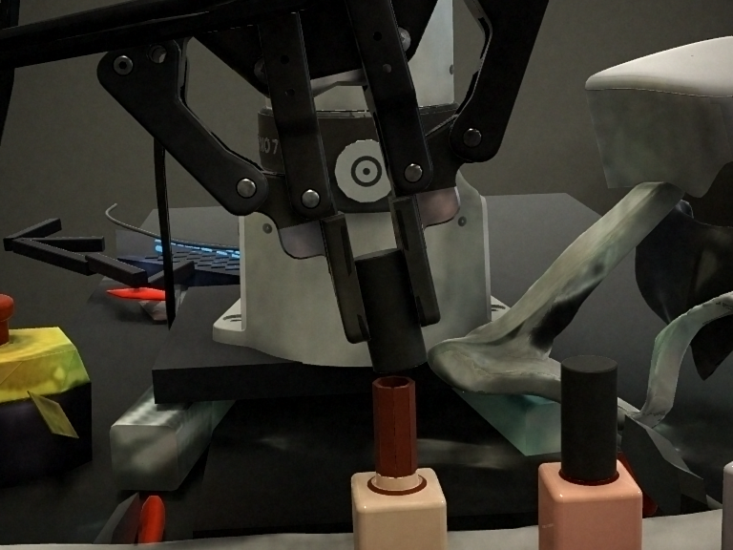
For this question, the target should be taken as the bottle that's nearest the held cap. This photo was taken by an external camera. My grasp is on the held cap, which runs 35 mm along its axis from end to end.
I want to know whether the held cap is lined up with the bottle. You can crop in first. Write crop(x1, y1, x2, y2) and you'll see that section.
crop(290, 220, 500, 430)
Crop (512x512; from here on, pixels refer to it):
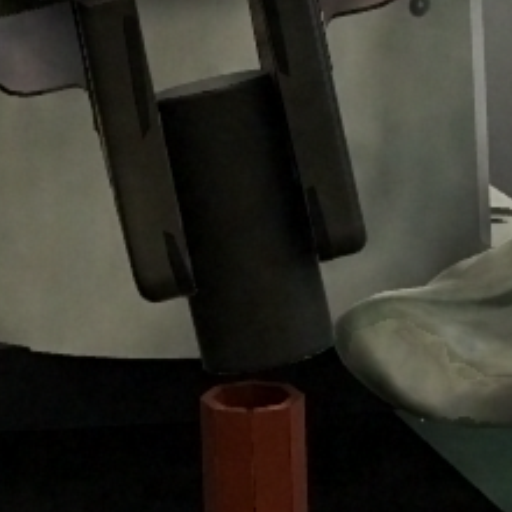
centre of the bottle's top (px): (251, 396)
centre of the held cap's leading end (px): (270, 354)
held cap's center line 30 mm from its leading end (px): (216, 120)
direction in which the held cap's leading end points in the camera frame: [0.22, 0.97, 0.11]
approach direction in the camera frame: [0.04, 0.97, 0.22]
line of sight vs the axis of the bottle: 72°
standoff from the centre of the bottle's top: 3.8 mm
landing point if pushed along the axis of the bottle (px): (270, 383)
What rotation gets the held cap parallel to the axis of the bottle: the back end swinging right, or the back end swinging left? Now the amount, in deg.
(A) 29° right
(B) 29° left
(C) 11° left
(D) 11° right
D
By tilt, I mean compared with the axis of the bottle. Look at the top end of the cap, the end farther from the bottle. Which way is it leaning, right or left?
Left
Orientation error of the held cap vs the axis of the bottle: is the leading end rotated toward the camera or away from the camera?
toward
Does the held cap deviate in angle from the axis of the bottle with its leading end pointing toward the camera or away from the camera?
toward
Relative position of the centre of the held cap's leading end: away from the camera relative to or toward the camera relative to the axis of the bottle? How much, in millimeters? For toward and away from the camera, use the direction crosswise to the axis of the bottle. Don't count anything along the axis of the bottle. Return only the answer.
away, 4.7 mm
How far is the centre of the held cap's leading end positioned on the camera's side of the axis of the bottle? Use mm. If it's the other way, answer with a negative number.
-4.7
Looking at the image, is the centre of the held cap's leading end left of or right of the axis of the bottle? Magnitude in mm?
right, 2.4 mm
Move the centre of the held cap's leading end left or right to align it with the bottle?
left
